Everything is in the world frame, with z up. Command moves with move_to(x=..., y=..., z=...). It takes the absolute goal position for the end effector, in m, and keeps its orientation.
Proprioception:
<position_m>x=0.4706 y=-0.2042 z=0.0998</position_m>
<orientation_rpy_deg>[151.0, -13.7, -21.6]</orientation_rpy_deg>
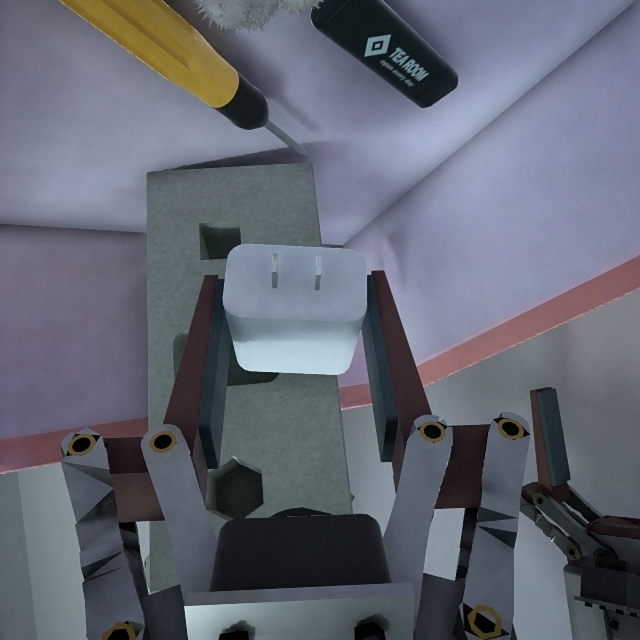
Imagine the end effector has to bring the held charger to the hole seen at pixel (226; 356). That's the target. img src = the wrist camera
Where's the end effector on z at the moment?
0.0998

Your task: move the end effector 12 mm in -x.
move_to(x=0.4586, y=-0.2042, z=0.0998)
